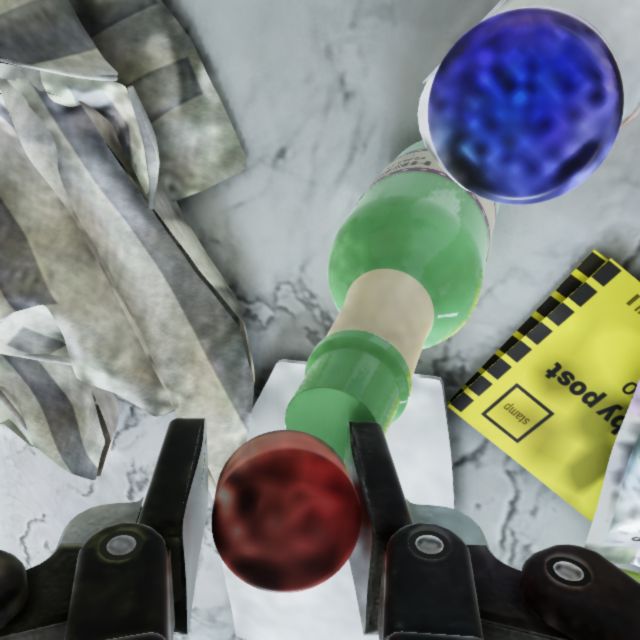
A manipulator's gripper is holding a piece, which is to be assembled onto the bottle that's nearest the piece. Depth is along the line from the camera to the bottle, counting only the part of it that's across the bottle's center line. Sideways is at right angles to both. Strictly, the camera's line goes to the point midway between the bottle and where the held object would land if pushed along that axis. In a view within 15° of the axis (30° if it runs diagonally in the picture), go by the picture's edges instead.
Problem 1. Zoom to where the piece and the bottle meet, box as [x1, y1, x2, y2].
[190, 340, 490, 640]
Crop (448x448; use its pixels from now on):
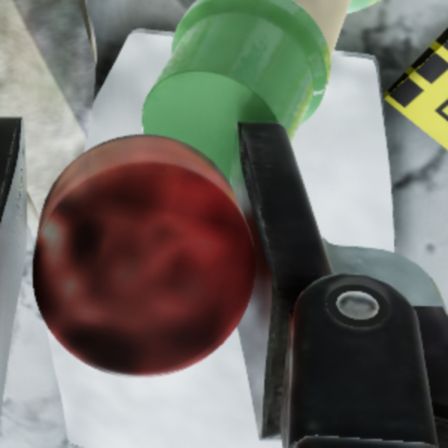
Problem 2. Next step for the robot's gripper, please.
Tilt the piece's tail end 14° left and 30° to the far side, pivoting on its leading end. Move the piece 1.7 mm right and 2.6 mm to the far side. Then slide it straight on.
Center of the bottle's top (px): x=211, y=135
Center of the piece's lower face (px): x=140, y=232
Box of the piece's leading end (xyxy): [38, 133, 240, 330]
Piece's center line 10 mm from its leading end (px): x=146, y=266
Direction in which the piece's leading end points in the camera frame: [-0.11, -0.12, 0.99]
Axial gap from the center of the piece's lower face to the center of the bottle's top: 25.1 mm
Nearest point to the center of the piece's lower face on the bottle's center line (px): x=145, y=253
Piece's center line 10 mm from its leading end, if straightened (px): x=107, y=290
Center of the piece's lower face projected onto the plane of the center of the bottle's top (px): x=207, y=117
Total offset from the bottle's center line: 3.1 mm
